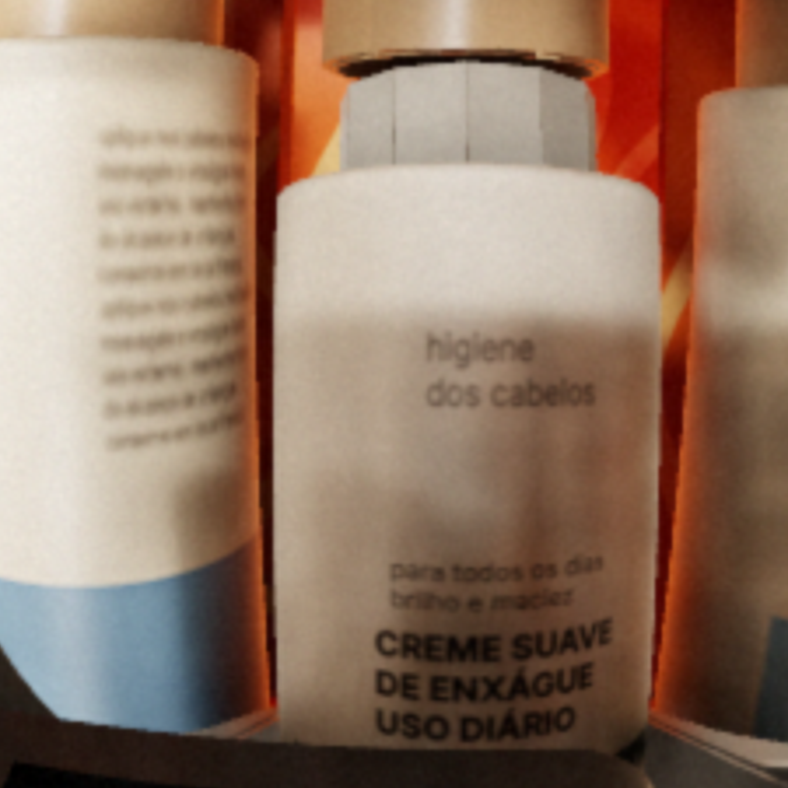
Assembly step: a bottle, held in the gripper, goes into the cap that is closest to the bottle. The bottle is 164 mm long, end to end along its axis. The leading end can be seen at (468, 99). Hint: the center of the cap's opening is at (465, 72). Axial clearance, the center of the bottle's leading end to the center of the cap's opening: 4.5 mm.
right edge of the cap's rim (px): (593, 75)
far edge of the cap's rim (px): (465, 86)
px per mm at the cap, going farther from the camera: 0.7
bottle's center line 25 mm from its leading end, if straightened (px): (466, 259)
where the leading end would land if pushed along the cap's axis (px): (468, 70)

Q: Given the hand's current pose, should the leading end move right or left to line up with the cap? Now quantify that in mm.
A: 0 mm

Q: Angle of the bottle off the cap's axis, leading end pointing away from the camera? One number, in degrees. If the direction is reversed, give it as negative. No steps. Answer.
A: 10

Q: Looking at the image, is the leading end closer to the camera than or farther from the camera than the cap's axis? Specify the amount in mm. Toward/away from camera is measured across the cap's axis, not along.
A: Unclear from this view: somewhere between 13 mm closer and 7 mm farther. I'd look again from closer, or from another side.
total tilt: 10°
